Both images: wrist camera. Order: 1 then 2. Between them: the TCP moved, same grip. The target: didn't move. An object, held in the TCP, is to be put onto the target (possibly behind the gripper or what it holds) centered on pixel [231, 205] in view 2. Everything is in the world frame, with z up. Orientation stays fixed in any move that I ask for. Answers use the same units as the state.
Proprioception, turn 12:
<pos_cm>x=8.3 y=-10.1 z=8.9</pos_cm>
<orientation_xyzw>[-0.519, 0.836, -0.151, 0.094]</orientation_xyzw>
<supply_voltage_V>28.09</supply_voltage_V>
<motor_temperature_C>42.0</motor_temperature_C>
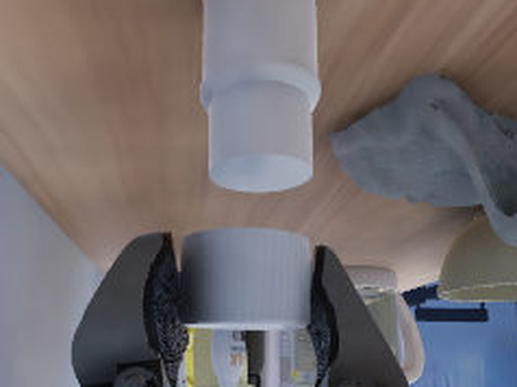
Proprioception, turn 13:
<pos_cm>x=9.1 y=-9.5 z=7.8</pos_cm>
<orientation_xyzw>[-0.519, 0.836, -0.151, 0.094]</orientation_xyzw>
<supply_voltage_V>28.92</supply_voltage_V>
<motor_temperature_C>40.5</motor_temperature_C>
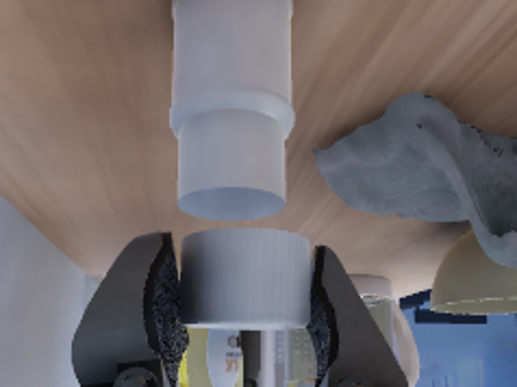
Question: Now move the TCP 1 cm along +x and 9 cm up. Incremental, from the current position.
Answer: x=1.0 y=0.0 z=9.0
